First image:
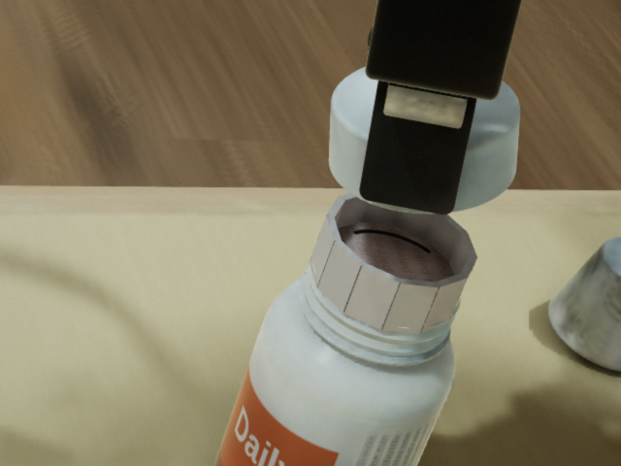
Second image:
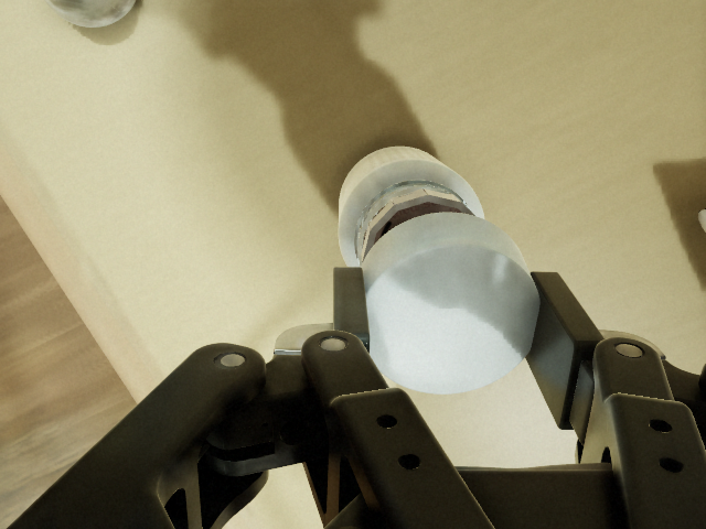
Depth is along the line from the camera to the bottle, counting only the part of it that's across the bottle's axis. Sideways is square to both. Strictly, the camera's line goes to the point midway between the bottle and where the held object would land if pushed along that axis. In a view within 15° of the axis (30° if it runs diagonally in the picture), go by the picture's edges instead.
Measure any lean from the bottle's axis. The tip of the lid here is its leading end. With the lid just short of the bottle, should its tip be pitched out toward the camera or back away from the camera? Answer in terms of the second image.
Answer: Back away from the camera
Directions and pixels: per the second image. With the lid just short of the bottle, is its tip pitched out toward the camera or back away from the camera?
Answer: Out toward the camera
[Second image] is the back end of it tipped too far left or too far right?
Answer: left
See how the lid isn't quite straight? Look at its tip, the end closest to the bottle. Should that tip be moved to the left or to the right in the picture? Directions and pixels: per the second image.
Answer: Left
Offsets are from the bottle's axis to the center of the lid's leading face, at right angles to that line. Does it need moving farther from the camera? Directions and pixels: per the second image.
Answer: No.
